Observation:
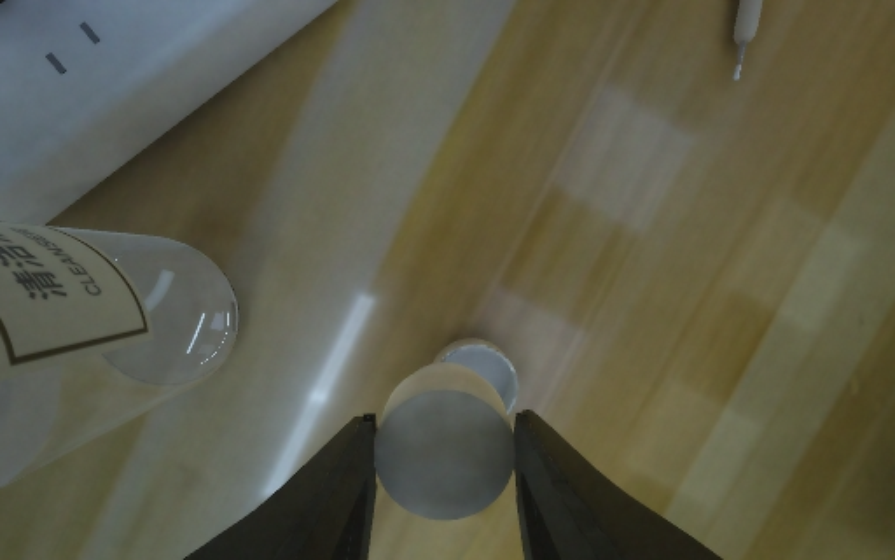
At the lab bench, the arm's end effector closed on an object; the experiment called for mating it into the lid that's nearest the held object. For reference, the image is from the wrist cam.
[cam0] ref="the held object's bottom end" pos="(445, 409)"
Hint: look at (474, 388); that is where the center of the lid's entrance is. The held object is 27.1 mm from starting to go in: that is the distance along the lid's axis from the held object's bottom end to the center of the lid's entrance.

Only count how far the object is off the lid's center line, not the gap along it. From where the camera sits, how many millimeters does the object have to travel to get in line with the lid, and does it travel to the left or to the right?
11.0 mm, to the right

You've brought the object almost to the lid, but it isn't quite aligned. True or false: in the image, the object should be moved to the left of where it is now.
False

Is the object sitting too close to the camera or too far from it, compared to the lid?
Too close

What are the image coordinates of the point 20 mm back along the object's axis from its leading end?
(444, 447)

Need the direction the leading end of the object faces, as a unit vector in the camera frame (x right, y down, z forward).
[0.00, -0.13, 0.99]

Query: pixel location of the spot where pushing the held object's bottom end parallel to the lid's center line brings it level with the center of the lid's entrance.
(440, 377)
